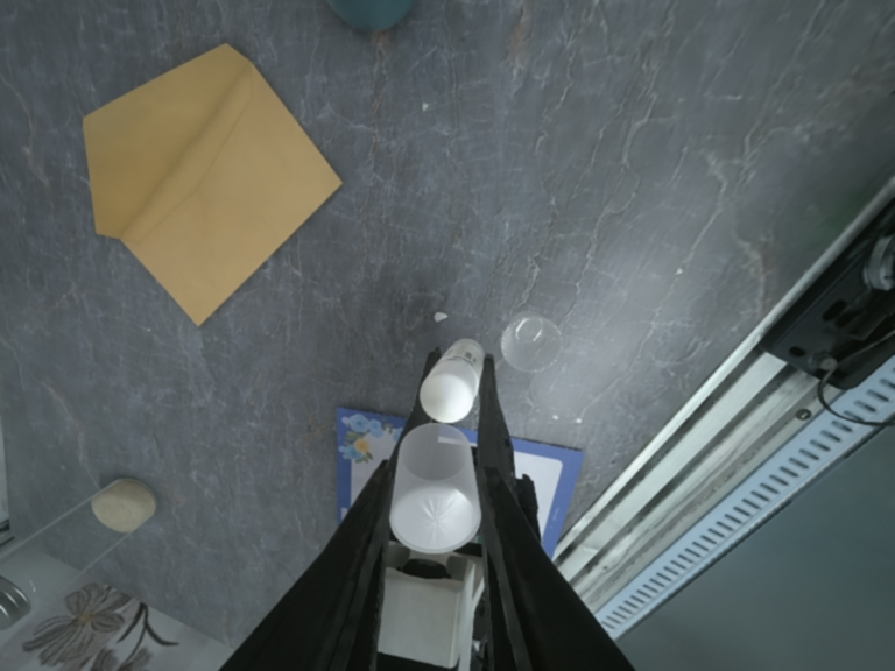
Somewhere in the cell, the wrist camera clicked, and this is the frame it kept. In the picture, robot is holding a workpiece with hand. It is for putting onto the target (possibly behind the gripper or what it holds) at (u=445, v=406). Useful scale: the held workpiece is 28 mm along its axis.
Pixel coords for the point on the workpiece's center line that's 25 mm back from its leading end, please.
(435, 513)

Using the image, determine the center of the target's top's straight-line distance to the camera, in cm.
13.6 cm

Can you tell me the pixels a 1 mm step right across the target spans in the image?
2.4

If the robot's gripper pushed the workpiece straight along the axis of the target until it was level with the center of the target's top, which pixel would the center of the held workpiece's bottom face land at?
(445, 417)

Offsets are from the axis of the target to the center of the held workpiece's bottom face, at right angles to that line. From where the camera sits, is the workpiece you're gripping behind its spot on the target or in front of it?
Behind

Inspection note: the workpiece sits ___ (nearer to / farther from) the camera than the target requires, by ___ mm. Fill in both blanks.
Farther from, 5.2 mm

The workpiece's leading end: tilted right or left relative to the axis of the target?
left

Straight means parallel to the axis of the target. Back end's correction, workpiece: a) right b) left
b
